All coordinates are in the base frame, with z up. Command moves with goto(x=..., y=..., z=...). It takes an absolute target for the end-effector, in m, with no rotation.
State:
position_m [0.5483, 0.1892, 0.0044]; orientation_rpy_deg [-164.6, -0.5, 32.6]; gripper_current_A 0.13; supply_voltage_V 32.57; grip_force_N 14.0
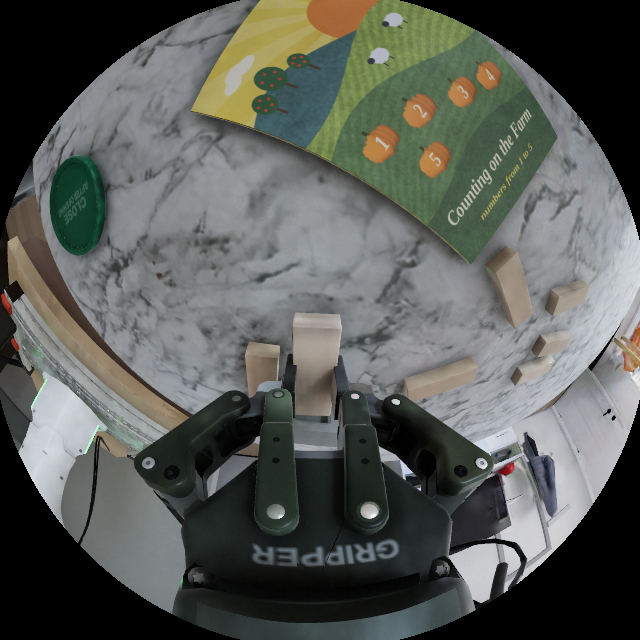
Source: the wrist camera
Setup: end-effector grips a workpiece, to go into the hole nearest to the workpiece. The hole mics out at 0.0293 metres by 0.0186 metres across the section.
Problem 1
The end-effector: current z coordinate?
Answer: 0.0044 m
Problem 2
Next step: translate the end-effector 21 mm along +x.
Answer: goto(x=0.5693, y=0.1892, z=0.0044)
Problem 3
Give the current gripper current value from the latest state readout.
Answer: 0.13 A
